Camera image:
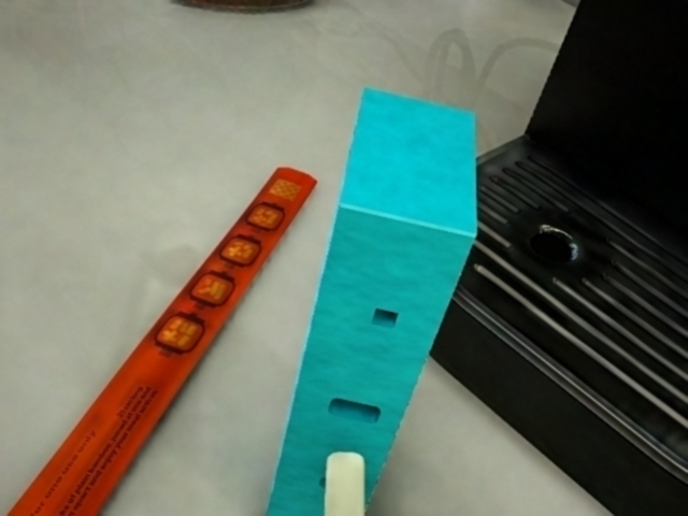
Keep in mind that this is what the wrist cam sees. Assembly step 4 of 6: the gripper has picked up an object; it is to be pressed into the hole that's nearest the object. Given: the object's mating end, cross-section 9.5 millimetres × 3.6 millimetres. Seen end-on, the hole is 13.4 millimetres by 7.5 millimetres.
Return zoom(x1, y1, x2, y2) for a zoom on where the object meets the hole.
zoom(280, 346, 450, 516)
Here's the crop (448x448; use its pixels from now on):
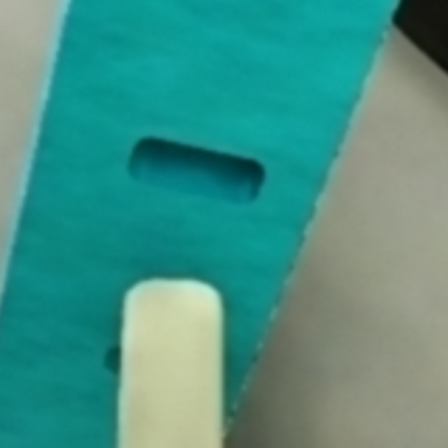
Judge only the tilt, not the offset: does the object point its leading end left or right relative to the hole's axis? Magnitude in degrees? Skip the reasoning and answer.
left, 6°
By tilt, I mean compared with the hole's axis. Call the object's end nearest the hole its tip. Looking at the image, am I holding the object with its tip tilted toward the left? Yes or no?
Yes
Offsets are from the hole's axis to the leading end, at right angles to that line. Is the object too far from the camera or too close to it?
Too far from the camera, by 0.9 mm.
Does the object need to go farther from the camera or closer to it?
Closer to the camera, by 0.9 mm.
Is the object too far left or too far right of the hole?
left
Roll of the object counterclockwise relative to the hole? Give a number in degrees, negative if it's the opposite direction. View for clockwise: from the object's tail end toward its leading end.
+10
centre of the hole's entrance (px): (196, 171)
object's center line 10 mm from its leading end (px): (171, 382)
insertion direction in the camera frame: [0.12, -0.65, 0.75]
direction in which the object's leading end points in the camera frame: [0.02, -0.68, 0.73]
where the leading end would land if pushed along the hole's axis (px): (189, 176)
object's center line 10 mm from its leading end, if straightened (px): (160, 378)
